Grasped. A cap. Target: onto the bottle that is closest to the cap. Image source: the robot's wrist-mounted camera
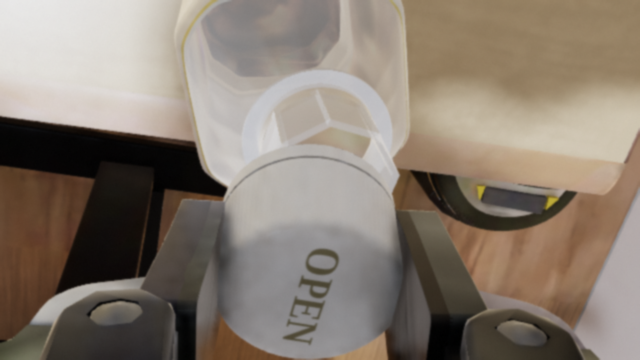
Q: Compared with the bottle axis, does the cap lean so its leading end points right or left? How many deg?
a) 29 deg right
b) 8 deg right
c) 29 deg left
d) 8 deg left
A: b
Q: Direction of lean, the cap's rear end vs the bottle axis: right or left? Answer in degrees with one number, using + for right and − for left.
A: -8
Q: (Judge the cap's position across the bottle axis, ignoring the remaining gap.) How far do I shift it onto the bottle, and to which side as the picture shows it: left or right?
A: 6.1 mm to the right
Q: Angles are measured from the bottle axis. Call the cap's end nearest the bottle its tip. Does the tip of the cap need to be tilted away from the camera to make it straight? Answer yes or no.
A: yes
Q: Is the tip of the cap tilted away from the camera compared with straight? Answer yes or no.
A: no
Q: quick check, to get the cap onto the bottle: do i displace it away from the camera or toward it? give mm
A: toward the camera, 1.1 mm
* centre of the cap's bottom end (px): (308, 217)
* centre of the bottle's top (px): (332, 182)
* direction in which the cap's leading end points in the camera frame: [-0.02, -0.55, 0.84]
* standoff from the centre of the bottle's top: 7.7 mm
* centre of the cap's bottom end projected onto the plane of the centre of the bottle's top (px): (303, 197)
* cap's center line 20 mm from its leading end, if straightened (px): (325, 282)
